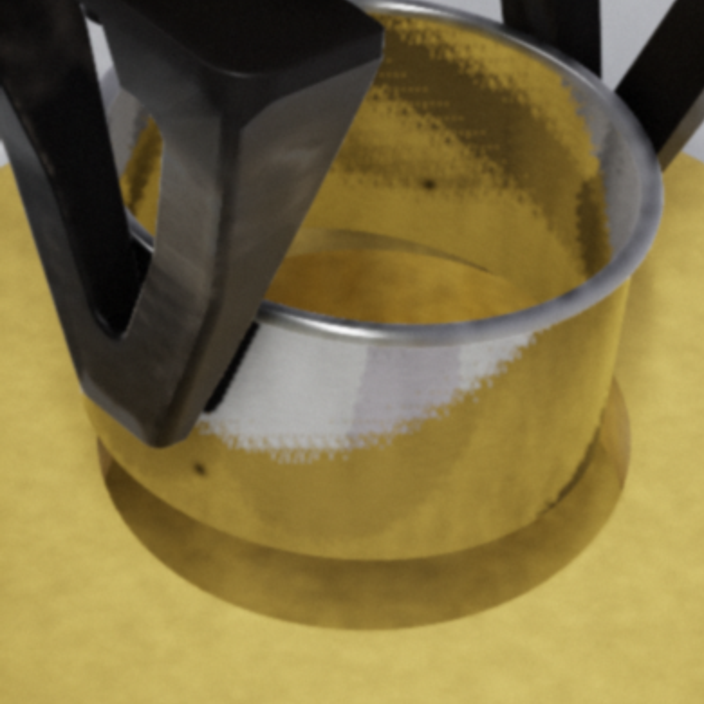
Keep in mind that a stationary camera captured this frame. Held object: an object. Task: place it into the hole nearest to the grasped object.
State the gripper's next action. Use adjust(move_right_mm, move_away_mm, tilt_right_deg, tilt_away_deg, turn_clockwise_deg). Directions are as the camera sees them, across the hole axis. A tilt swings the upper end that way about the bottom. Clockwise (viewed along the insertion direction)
adjust(2.9, -2.7, -5, -6, 0)
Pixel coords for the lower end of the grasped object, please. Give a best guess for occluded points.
(342,384)
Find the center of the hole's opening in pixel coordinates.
(365,431)
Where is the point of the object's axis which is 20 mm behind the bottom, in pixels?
(360,257)
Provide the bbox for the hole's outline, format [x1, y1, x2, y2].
[96, 249, 630, 630]
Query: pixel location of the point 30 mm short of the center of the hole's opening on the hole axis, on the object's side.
(368,255)
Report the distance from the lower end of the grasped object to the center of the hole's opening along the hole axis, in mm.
5.4
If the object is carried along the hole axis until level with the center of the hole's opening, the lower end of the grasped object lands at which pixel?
(342,415)
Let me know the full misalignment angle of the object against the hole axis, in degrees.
8
